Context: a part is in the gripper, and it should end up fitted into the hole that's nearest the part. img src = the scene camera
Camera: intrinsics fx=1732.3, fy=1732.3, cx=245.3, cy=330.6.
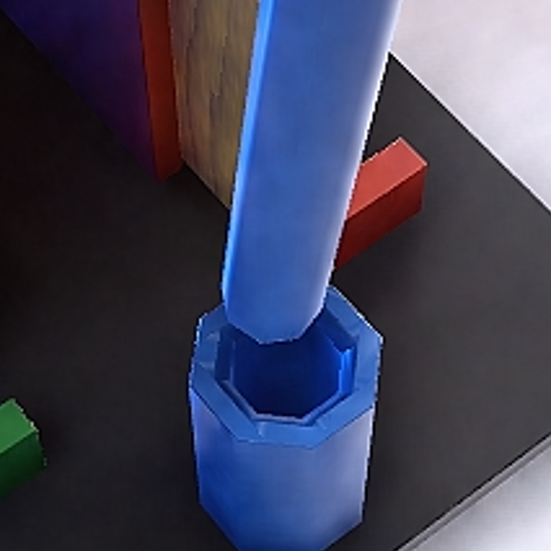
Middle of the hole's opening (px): (285, 360)
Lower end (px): (268, 310)
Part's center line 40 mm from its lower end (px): (312, 87)
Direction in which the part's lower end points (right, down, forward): [-0.07, 0.41, 0.91]
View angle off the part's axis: 25 degrees
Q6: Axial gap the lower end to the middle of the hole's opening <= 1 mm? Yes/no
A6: No
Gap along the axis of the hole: 3.6 mm
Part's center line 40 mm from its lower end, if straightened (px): (267, 56)
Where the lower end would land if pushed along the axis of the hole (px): (268, 328)
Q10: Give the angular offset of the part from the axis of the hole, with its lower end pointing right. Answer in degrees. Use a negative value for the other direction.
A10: -5
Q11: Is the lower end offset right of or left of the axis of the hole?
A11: Left
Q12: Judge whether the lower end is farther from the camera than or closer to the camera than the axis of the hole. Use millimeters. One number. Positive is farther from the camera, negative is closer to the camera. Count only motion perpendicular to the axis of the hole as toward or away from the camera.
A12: 3.5
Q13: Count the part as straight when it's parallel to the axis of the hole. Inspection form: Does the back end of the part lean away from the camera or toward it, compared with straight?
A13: The back end leans 4° toward the camera.
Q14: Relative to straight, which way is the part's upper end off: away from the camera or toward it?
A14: Its upper end is off toward the camera.
